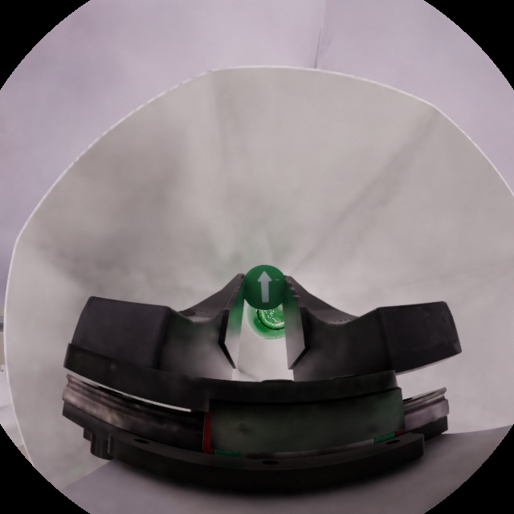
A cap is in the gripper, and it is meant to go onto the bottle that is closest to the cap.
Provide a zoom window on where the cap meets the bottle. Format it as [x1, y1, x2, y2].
[220, 240, 340, 360]
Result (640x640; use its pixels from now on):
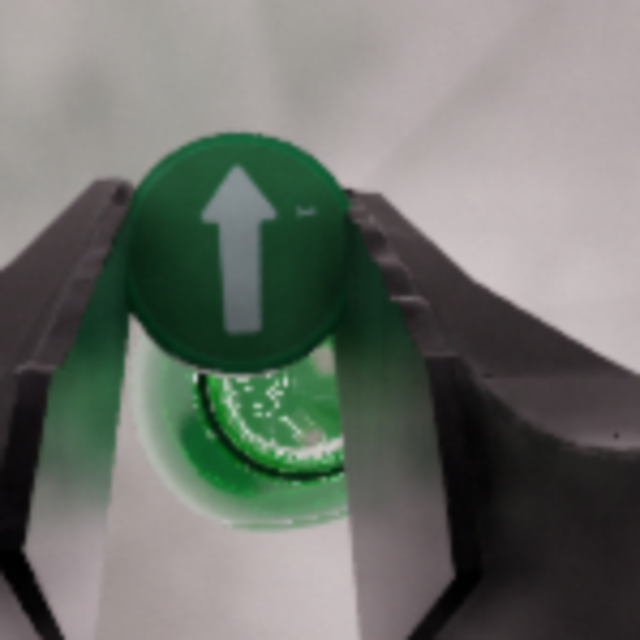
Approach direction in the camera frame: [0.02, 0.27, 0.96]
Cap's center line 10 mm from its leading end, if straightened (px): (238, 252)
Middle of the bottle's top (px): (308, 375)
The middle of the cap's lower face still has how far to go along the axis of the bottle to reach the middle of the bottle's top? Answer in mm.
Hard to tell when looking along the axis: about 2 to 19 mm. A look from the side would settle it.
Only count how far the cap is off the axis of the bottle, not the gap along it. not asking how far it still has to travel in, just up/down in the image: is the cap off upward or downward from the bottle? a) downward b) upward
b
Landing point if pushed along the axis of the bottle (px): (236, 271)
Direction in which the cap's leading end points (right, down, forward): [0.01, 0.26, 0.97]
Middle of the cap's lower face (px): (237, 262)
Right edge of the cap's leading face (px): (352, 261)
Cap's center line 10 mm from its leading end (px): (239, 253)
